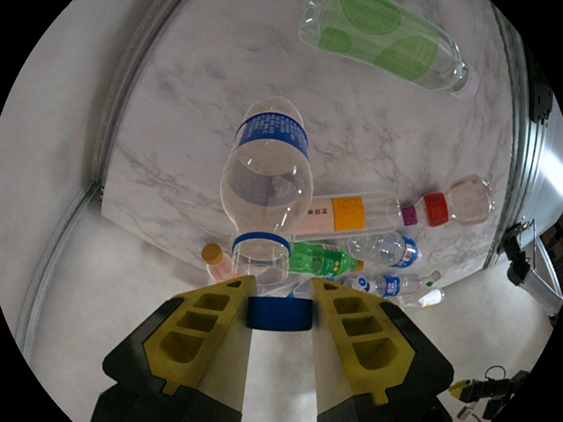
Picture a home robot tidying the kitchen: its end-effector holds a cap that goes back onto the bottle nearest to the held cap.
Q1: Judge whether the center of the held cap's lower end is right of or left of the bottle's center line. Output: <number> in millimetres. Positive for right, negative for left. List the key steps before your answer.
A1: Leading end at (279, 300), bottle at (259, 276)
Gap along the axis ≈ 11.0 mm
Pushed straight on, it lands at (280, 276)
Its miss has a component of 20.3 px right
Scale that way ≈ 2.27 px/mm
Offset = 20.3 / 2.27 = 8.9 mm
Answer: +8.9
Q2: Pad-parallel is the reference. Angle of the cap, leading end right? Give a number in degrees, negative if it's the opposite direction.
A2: +1
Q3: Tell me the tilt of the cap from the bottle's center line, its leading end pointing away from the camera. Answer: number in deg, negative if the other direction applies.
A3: -11
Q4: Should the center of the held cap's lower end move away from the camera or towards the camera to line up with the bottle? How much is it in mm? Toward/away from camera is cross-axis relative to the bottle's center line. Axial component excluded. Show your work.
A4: Leading end at (279, 300), bottle at (259, 276)
Gap along the axis ≈ 11.0 mm
Pushed straight on, it lands at (280, 276)
Its miss has a component of 1.0 px towards the camera
Scale that way ≈ 0.86 px/mm
Offset = 1.0 / 0.86 = 1.2 mm
Answer: away, 1.2 mm
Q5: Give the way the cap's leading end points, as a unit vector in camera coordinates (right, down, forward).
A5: [0.04, -0.87, 0.50]
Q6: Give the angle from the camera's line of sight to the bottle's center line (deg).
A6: 68°
